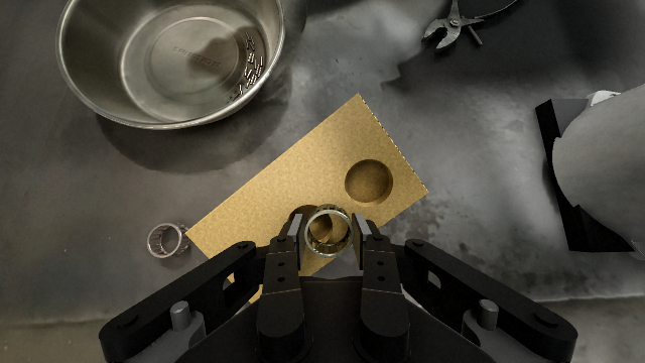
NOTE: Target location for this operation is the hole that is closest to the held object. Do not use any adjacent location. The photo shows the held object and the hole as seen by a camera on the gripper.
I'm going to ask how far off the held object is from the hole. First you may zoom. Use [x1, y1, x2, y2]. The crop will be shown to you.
[240, 140, 400, 300]
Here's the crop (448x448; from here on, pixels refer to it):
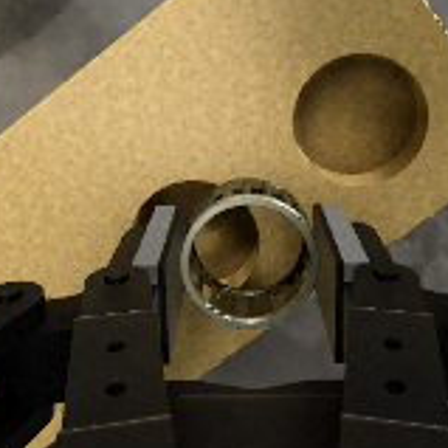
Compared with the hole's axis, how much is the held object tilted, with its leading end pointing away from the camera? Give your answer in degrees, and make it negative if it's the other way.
3
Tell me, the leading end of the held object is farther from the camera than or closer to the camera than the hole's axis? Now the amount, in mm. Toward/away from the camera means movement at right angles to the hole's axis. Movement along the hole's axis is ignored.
Closer, 3.3 mm
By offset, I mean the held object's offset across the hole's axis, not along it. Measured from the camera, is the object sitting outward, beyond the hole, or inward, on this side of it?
Inward
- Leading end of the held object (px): [248, 238]
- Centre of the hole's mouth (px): [194, 242]
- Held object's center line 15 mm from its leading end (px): [249, 259]
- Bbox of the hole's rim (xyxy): [130, 180, 259, 302]
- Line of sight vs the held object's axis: 19°
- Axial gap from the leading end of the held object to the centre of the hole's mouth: 1.8 mm
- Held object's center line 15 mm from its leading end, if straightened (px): [249, 262]
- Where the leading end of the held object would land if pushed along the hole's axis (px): [248, 235]
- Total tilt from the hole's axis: 3°
